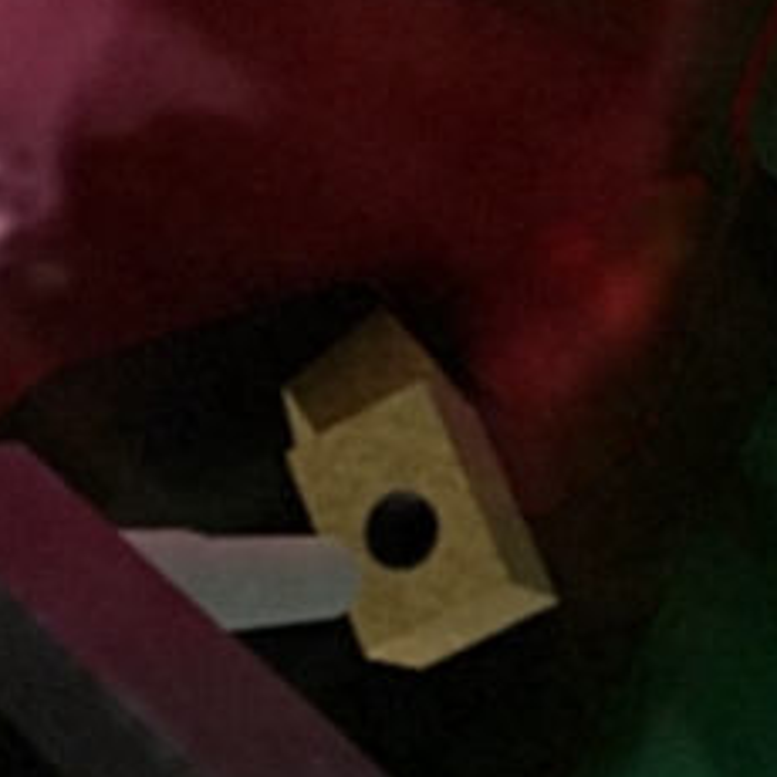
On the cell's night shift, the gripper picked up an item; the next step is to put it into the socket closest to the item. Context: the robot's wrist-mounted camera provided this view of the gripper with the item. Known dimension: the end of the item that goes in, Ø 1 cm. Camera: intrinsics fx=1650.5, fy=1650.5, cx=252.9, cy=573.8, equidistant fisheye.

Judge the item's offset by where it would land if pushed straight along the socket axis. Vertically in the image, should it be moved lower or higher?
Higher

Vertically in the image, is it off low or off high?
Low

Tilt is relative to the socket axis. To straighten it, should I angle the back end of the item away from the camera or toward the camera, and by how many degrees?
Away from the camera, 3 degrees

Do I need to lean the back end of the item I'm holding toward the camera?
No.

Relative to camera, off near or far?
Near

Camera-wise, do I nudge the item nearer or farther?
farther

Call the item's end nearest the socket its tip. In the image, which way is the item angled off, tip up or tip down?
Tip up

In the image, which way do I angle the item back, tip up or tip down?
Tip down

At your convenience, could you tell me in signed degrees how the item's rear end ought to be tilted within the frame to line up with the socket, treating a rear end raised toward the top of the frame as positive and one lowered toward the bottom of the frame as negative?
+8°
